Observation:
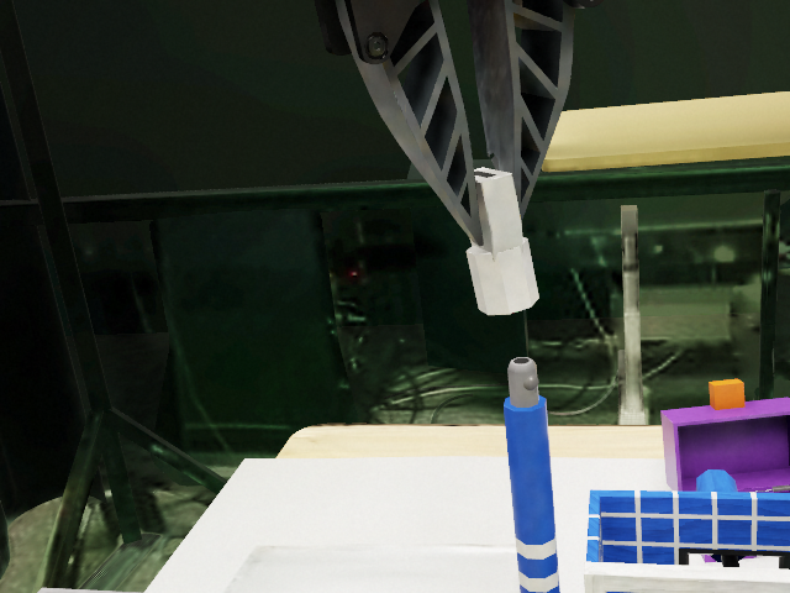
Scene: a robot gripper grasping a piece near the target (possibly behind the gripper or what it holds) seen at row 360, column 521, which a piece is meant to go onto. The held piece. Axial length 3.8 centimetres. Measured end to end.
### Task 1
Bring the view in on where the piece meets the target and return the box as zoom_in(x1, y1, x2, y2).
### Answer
zoom_in(370, 150, 630, 410)
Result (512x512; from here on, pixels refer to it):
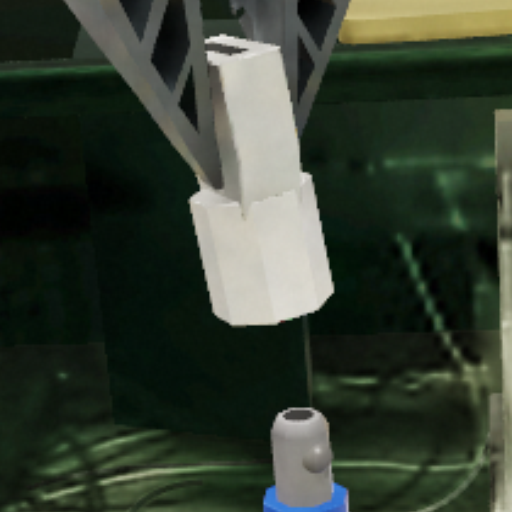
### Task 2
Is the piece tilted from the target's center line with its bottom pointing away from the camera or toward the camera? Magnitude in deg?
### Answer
1° toward
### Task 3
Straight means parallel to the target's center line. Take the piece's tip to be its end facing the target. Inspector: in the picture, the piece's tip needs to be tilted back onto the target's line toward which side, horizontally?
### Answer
Left
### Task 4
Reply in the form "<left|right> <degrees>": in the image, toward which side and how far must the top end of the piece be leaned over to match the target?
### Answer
right 6
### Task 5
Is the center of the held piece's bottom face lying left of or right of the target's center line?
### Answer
left
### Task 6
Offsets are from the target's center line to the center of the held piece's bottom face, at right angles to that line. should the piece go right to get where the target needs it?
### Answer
yes
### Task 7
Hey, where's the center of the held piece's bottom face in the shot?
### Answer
(274, 304)
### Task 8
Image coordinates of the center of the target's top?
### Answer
(298, 415)
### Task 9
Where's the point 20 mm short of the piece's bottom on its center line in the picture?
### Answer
(246, 172)
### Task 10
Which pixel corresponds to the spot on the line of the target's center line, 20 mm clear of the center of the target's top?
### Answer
(287, 286)
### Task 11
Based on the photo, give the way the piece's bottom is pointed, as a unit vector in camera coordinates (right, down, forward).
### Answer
[0.23, 0.93, 0.28]
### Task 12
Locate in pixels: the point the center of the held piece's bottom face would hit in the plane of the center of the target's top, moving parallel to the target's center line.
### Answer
(283, 415)
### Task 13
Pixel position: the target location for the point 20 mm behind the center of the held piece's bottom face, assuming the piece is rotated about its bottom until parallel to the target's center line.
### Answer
(262, 171)
